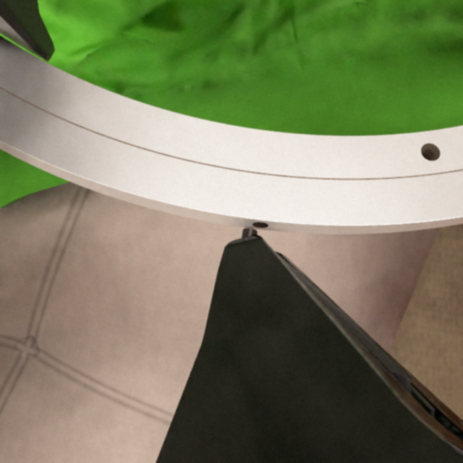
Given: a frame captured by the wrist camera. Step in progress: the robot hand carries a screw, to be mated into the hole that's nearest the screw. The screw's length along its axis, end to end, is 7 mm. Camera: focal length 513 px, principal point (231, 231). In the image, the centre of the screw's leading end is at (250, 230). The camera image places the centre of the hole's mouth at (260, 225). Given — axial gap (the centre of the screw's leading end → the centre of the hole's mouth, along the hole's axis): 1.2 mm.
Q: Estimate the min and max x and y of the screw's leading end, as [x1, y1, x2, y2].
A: [242, 228, 257, 233]
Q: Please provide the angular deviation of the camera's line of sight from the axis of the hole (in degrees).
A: 69.8
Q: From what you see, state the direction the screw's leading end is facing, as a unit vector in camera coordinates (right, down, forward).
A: [0.13, -0.94, 0.32]
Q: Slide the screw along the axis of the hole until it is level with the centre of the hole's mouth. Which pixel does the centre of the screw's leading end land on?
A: (250, 226)
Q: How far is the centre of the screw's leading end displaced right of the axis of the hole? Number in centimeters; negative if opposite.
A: -0.3
